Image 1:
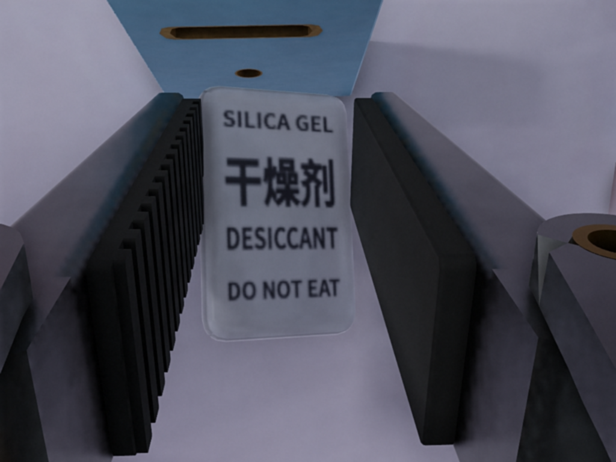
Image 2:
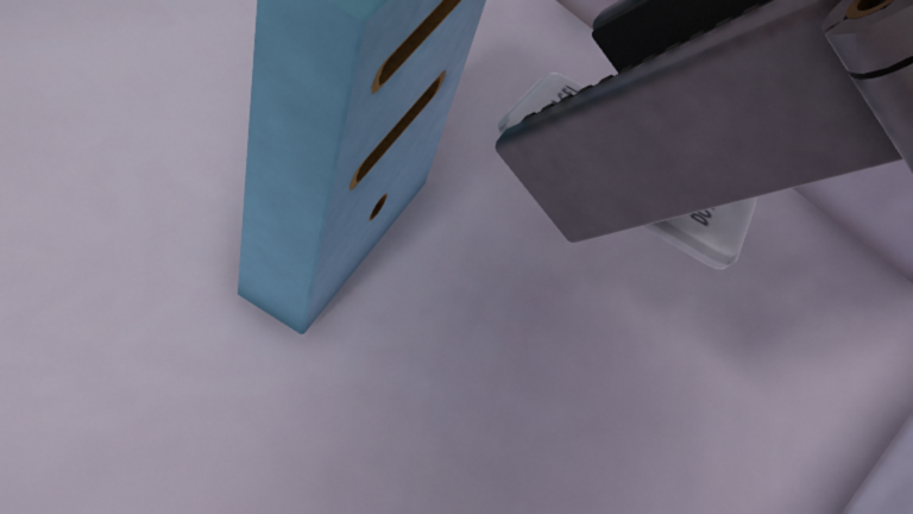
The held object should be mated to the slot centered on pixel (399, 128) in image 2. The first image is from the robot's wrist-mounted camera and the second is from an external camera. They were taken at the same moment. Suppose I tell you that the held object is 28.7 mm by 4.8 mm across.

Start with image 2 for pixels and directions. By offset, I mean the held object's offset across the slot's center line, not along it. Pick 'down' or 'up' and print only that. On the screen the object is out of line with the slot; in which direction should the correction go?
down

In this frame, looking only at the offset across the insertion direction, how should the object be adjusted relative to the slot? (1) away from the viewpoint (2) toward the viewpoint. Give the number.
1

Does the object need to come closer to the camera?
No.
